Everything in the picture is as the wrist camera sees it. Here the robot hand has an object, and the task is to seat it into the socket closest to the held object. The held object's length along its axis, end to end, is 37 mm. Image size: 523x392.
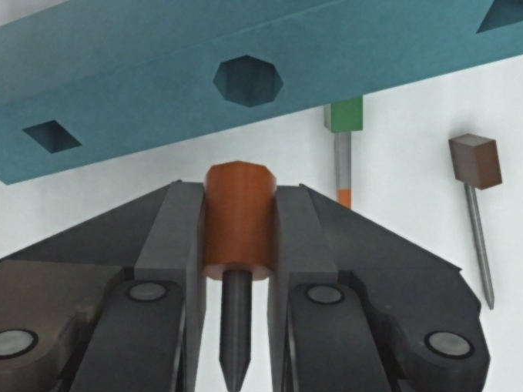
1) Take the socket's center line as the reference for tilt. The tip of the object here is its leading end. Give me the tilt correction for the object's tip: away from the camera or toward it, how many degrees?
Away from the camera, 10°

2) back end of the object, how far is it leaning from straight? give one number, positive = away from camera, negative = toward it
+10°

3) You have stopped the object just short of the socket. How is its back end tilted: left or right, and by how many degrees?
Right, 3°

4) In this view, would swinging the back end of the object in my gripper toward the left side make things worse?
No

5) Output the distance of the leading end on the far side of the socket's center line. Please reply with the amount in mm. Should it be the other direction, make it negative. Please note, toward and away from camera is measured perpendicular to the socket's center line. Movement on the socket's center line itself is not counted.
-5.3

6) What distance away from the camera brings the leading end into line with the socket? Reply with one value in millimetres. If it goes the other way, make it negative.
+5.3
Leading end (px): (240, 176)
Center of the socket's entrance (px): (248, 82)
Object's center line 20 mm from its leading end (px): (237, 285)
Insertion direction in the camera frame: [0.01, -0.86, 0.52]
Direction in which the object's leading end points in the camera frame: [-0.01, -0.93, 0.36]
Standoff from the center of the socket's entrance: 28.6 mm
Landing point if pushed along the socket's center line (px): (249, 63)
